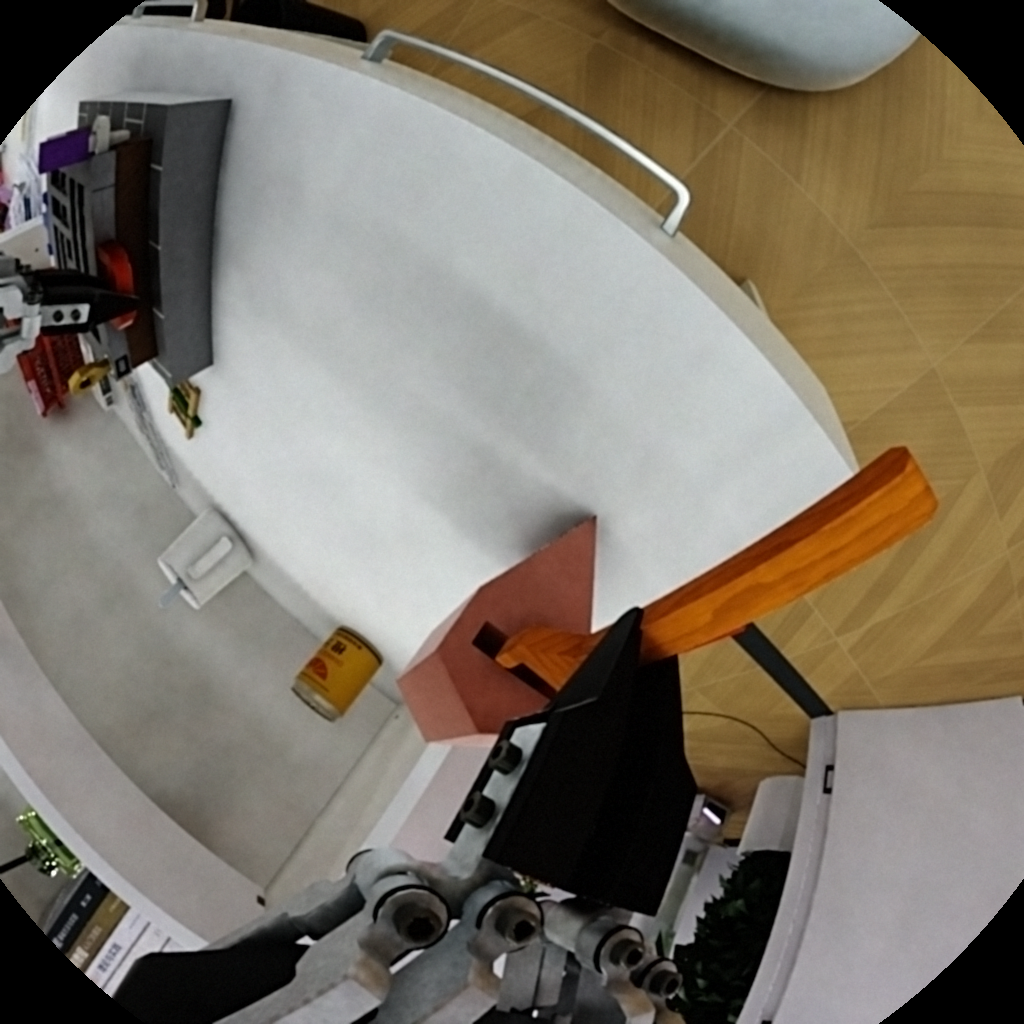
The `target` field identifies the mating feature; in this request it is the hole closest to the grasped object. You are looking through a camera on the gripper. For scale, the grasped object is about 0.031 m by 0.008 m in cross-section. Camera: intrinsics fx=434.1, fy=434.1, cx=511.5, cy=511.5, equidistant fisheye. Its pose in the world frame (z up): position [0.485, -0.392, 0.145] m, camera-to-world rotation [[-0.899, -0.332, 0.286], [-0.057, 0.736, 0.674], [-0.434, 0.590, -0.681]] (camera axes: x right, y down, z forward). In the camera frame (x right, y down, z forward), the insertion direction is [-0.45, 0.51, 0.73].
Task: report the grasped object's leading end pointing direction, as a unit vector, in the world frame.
[0.45, 0.89, -0.01]

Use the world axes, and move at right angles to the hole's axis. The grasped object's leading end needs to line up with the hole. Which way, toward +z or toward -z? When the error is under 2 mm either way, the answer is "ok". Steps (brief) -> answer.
Move toward the bottom of the picture ≈ -8.1 mm, along [-0.74, 0.37, 0.56]
Move away from the viewer ≈ 1.2 mm, along [-0.50, 0.25, -0.83]
z: -8.1 × 0.56 + 1.2 × -0.83 = -5.5 mm
Answer: -z

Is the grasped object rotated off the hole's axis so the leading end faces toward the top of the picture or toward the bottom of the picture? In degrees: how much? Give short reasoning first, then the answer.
Leading end at (538,680)
50 mm back along its center line: (652,633)
If it were straight, that would be at (653,630)
The difference has a component of 1.6 px toward the bottom of the picture
At about 4.47 px/mm, that's 1.6 / 4.47 = 0.4 mm
Its back end leans asin(0.4 / 50) = 0° that way
Answer: 0°

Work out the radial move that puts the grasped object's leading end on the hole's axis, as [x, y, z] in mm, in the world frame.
[5.4, -2.7, -5.5]

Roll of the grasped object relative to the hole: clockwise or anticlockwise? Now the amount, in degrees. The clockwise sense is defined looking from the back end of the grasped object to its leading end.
Clockwise, 4°

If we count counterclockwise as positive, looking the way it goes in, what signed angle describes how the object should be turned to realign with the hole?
4°

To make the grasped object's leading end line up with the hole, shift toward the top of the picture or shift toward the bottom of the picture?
Up

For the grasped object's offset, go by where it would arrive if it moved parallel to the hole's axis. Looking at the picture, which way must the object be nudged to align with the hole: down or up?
Up

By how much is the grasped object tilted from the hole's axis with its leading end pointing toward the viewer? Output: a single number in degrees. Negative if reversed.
-1

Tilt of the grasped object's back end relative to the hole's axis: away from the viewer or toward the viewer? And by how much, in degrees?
Toward, 1°
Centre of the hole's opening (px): (519,661)
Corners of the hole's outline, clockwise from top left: (486,620), (563,677), (552,701), (471,643)
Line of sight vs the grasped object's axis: 32°
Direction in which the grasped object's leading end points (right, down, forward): [-0.45, 0.50, 0.74]
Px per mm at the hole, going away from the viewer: 2.6
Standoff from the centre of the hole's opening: 7.5 mm
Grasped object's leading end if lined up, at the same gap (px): (530,655)
